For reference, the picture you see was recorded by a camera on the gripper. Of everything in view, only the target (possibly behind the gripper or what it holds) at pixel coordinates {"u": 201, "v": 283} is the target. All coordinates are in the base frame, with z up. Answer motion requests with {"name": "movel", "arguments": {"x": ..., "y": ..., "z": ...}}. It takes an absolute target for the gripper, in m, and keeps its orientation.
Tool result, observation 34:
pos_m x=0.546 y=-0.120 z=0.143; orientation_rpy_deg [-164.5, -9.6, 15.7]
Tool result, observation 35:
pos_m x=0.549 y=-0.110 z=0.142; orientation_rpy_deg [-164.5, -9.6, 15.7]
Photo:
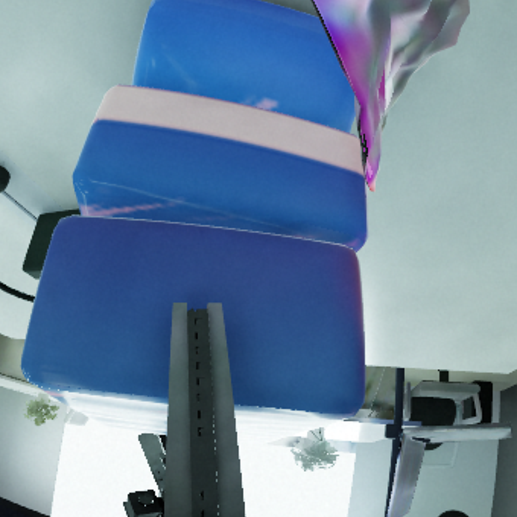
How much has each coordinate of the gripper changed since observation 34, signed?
x=0.003 y=0.010 z=-0.001
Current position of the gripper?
x=0.549 y=-0.110 z=0.142
